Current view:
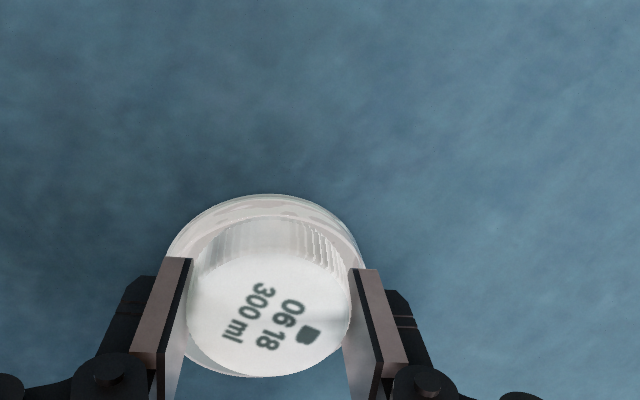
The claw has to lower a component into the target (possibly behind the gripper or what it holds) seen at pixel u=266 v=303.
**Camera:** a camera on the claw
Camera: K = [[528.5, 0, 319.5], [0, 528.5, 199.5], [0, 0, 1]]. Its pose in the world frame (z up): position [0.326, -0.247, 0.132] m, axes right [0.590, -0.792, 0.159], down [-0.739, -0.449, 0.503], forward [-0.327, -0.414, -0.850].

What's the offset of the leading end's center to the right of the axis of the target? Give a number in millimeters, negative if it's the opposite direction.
2

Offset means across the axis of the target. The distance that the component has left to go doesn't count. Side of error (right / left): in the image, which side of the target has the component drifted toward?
Right

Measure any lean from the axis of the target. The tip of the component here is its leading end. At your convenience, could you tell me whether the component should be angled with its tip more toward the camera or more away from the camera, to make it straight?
Toward

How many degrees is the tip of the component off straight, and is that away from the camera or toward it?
1.5°, away from the camera

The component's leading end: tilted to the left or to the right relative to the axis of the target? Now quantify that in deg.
Right, 4.9°

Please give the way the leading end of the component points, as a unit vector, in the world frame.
[0.03, -0.08, -1.00]

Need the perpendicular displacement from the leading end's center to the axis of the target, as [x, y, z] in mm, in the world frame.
[-10.0, -5.8, 0.0]

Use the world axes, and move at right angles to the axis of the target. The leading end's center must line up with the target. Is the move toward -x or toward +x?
-x

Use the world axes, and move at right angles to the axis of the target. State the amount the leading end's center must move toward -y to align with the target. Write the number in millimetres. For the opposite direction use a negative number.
6

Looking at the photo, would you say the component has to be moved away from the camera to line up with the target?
Yes

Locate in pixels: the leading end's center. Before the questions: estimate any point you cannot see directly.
(270, 276)

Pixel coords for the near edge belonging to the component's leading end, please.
(263, 215)

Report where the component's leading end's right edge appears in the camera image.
(342, 271)

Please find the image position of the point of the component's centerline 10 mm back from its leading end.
(269, 301)

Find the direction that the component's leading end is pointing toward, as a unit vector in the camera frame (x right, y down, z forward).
[-0.07, -0.49, 0.87]

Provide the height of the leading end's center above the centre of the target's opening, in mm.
2 mm

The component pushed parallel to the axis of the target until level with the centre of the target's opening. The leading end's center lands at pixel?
(269, 271)

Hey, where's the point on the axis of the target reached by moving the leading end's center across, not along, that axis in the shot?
(267, 309)
